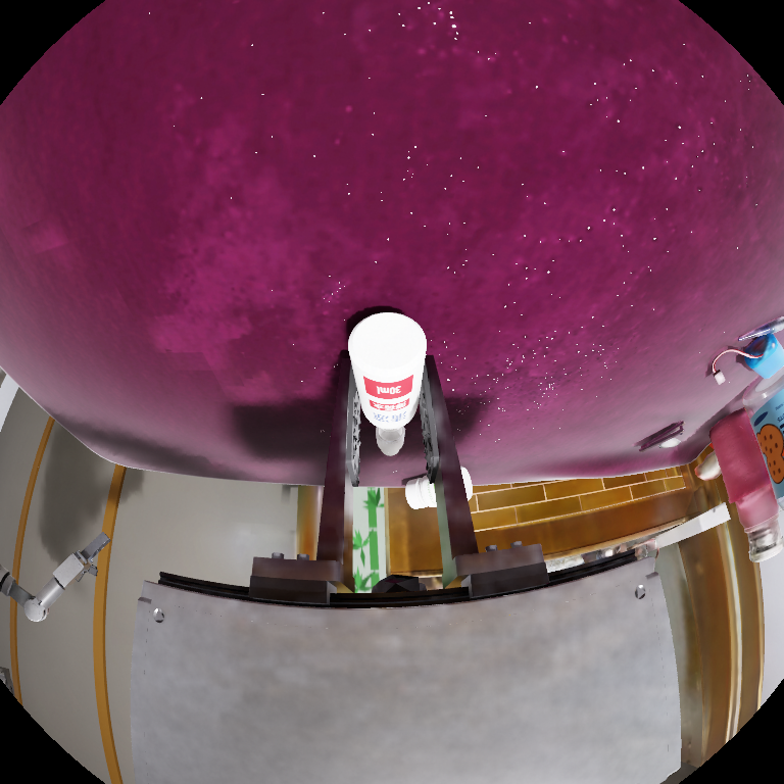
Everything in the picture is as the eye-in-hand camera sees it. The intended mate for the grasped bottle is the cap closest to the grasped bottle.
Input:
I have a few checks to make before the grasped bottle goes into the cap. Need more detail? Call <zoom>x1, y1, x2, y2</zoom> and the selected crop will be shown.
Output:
<zoom>340, 370, 460, 490</zoom>
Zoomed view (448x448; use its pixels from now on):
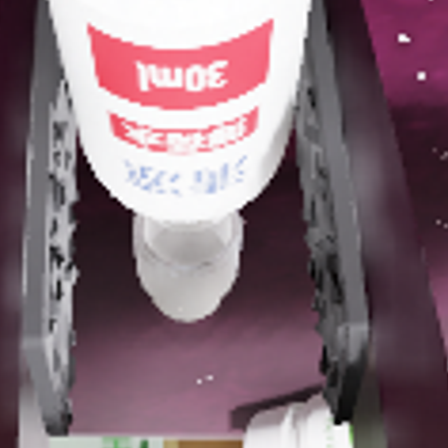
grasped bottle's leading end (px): (187, 189)
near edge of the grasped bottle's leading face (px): (187, 233)
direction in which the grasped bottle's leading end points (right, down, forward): [0.01, 0.44, 0.90]
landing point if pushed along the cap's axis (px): (187, 243)
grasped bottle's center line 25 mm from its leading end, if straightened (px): (188, 103)
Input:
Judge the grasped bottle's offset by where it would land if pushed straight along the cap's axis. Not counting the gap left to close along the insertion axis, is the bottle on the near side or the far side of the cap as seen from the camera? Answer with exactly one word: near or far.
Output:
near
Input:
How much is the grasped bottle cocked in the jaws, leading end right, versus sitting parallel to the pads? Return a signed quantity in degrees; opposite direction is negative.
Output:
0
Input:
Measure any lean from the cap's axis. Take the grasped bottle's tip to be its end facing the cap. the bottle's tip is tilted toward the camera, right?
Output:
no
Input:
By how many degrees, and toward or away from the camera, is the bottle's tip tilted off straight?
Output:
7 degrees, away from the camera.
